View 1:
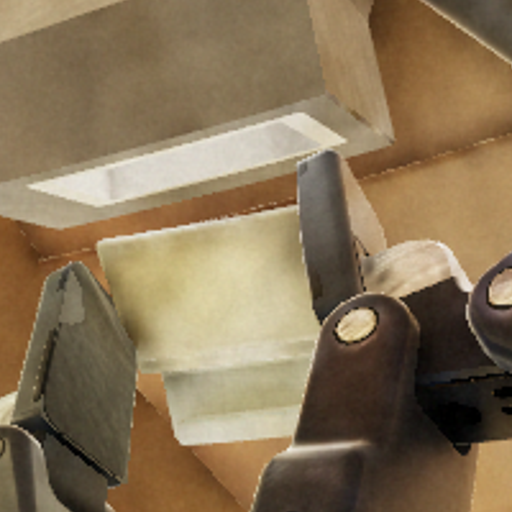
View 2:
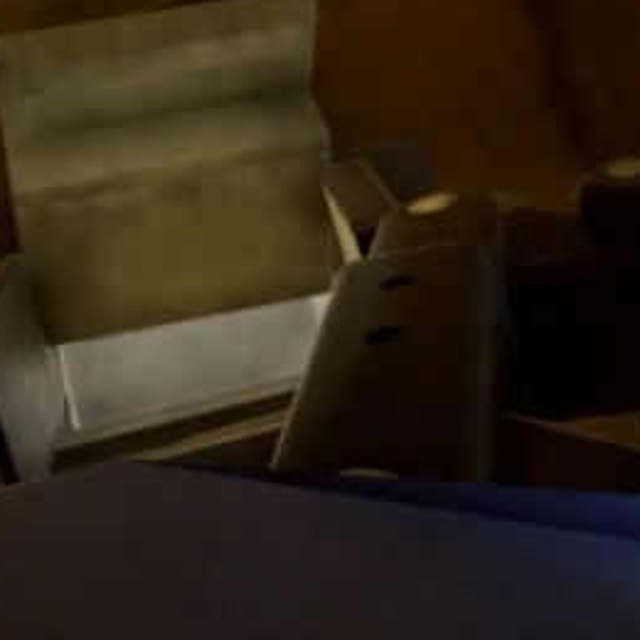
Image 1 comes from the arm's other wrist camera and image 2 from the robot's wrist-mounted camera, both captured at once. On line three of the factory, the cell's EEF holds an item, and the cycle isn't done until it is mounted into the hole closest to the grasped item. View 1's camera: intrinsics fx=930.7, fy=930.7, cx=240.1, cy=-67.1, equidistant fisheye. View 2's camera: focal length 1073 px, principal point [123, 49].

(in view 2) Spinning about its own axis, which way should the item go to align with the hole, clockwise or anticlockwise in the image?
It should go anticlockwise.
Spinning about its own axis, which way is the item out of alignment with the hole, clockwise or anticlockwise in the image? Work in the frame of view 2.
It's out clockwise.
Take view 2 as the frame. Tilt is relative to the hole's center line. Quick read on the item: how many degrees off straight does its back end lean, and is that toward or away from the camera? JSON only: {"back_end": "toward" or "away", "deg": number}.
{"back_end": "away", "deg": 13}
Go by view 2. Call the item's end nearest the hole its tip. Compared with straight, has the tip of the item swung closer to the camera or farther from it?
closer
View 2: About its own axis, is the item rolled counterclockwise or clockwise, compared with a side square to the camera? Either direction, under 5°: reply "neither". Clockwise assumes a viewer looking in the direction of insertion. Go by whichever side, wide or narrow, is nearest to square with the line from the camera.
Counterclockwise
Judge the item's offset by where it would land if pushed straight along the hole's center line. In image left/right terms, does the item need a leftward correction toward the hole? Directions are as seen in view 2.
No
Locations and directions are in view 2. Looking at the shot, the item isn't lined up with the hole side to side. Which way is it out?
Left
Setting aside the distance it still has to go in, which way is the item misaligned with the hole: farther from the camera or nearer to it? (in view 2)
Farther
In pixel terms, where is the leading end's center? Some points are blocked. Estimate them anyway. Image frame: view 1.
[223, 218]
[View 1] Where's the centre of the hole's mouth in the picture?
[187, 166]
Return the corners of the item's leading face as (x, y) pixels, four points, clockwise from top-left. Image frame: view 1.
[93, 241], [140, 231], [351, 191], [325, 200]
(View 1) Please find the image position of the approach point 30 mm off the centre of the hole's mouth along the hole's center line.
[212, 333]
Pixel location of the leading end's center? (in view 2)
[173, 269]
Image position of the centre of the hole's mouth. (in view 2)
[202, 327]
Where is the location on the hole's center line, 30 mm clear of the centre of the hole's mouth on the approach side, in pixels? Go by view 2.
[203, 243]
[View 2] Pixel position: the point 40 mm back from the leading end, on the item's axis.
[167, 72]
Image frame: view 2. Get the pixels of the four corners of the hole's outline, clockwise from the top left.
[47, 299], [318, 233], [364, 357], [74, 431]
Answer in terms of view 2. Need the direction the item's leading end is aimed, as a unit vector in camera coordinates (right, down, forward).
[0.05, 0.75, 0.66]
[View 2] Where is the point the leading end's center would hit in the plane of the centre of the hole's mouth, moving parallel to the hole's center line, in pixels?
[174, 293]
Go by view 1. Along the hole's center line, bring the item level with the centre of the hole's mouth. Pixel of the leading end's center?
[215, 168]
